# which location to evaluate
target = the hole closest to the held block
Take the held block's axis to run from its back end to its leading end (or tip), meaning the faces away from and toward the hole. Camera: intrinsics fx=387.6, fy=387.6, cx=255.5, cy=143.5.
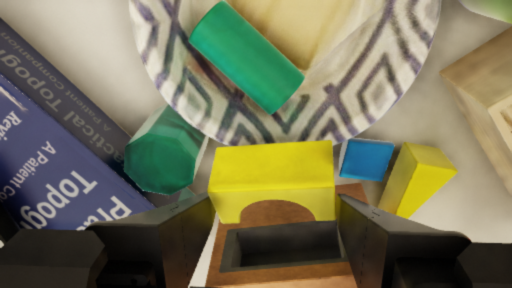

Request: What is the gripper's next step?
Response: Tilt the held block's back end 2.3° right and 21.4° to the far side, pivoting on its leading end. Turn it 5.3° counterclockwise, as seen from its back end. Move the held block 0.7 mm to the near side. Then push it straight in.
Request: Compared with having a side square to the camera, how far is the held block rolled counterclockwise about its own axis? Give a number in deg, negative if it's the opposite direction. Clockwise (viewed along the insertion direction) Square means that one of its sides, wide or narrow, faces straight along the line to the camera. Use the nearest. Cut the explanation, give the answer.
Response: -13.3
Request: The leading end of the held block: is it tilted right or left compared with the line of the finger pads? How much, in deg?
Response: right, 7.5°
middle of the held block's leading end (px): (278, 199)
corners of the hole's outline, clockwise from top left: (236, 231), (336, 221), (345, 257), (230, 267)
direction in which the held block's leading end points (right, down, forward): [0.18, 0.67, 0.72]
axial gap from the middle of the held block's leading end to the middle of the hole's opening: 30.4 mm
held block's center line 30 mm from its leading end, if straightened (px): (270, 151)
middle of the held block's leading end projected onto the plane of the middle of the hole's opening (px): (285, 243)
